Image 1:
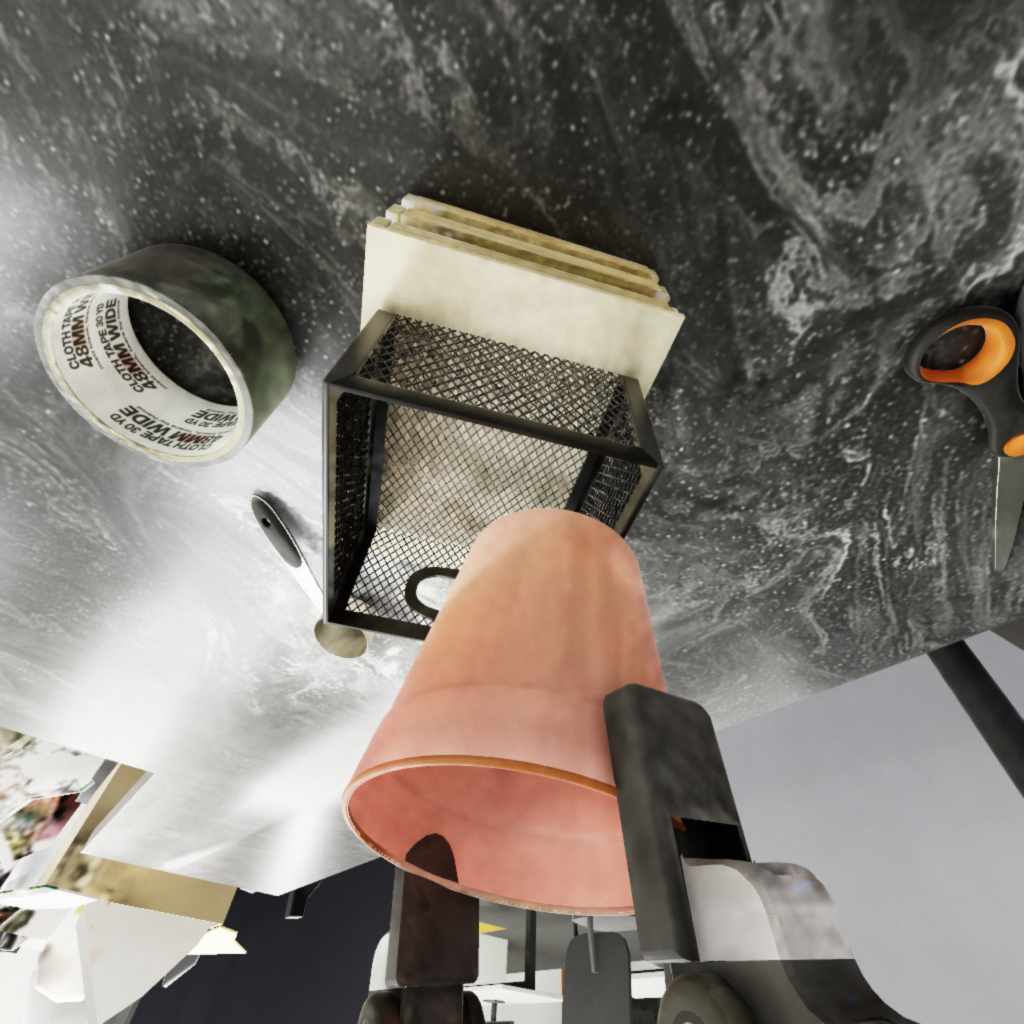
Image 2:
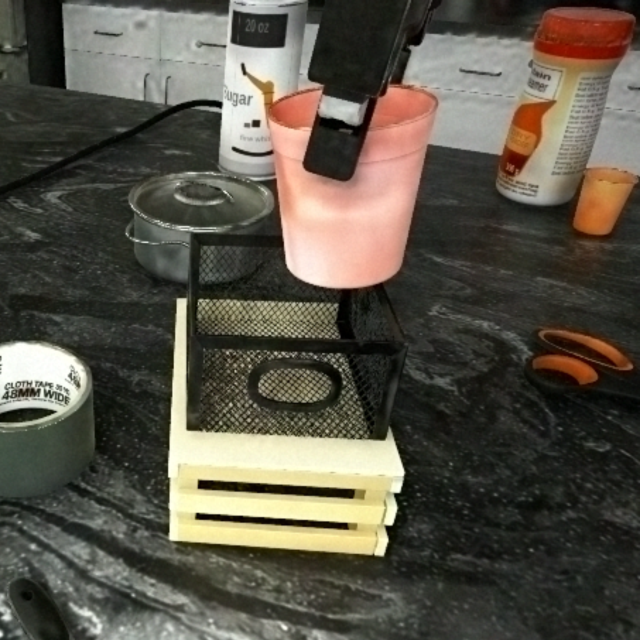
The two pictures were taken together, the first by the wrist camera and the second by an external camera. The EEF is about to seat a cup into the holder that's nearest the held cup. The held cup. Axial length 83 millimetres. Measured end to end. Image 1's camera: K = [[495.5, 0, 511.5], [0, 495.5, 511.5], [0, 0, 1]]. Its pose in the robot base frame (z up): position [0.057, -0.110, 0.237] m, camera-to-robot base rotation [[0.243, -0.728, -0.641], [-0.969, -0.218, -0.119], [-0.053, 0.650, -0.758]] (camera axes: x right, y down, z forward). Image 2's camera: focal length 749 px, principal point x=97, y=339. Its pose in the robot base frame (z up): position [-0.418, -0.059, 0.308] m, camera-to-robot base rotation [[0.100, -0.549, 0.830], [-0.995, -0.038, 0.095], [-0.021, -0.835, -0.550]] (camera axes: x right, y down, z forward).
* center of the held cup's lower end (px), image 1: x=552, y=571
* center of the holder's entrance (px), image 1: x=464, y=557
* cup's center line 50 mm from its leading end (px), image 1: x=534, y=708
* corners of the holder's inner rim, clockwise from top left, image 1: x=328, y=386, x=657, y=467, x=549, y=664, x=327, y=622
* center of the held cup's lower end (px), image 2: x=342, y=264
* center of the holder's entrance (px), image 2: x=285, y=280
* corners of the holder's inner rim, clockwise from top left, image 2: x=193, y=233, x=359, y=237, x=404, y=341, x=194, y=334
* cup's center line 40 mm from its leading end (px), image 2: x=345, y=191
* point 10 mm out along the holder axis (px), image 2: x=287, y=263
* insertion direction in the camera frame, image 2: [0.02, 0.83, 0.55]
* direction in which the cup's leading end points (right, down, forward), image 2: [0.13, 0.84, 0.52]
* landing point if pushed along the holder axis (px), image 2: x=340, y=274
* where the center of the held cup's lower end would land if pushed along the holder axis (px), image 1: x=552, y=559

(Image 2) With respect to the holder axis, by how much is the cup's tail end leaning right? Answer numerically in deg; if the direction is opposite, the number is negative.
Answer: -7

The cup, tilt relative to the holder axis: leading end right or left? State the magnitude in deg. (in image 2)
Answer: right, 7°

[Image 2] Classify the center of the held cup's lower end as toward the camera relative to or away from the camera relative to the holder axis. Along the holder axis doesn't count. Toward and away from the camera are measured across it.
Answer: away

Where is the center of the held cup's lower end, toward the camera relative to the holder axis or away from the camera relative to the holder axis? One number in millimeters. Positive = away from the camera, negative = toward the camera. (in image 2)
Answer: 14.3
